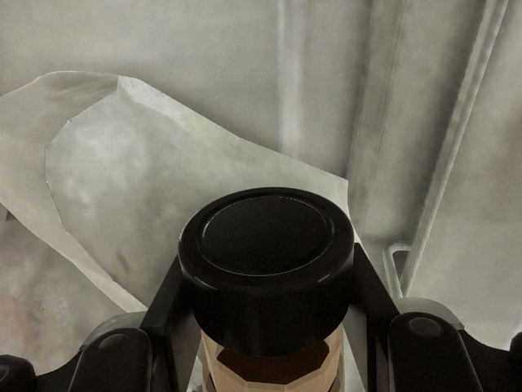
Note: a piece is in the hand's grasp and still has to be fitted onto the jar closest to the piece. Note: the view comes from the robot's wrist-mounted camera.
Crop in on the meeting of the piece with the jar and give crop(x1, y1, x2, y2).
crop(190, 162, 420, 392)
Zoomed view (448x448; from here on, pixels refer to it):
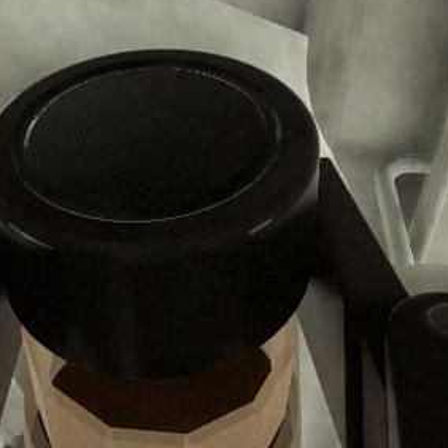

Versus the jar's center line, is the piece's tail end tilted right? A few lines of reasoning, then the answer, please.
Bottom at (155, 242)
20 mm back along its center line: (144, 129)
If it were straight, that would be at (155, 134)
The difference has a component of 10.5 px left
At about 7.79 px/mm, that's 10.5 / 7.79 = 1.3 mm
Its tail end leans asin(1.3 / 20) = 4° that way, so its bottom points right
Answer: no

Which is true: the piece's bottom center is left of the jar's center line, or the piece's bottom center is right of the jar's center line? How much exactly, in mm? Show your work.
Bottom at (155, 242), jar at (159, 306)
Gap along the axis ≈ 5.2 mm
Pushed straight on, it lands at (155, 266)
Its miss has a component of 3.6 px left
Scale that way ≈ 6.93 px/mm
Offset = 3.6 / 6.93 = 0.5 mm
Answer: 0.5 mm left

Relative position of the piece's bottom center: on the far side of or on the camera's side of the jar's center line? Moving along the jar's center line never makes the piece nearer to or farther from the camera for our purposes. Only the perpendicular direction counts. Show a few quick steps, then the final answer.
Bottom at (155, 242), jar at (159, 306)
Gap along the axis ≈ 5.2 mm
Pushed straight on, it lands at (155, 266)
Its miss has a component of 40.7 px away from the camera
Scale that way ≈ 5.76 px/mm
Offset = 40.7 / 5.76 = 7.1 mm
Answer: far side

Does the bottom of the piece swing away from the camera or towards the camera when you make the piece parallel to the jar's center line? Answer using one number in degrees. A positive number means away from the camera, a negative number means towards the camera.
3

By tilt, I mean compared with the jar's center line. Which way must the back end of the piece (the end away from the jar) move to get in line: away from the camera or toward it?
Toward it

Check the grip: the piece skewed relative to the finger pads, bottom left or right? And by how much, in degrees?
1° right

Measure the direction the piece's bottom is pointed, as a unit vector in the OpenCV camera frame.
[0.08, 0.86, 0.50]

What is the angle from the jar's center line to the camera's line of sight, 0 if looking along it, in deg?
36

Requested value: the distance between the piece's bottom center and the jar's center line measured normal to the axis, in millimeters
7.1
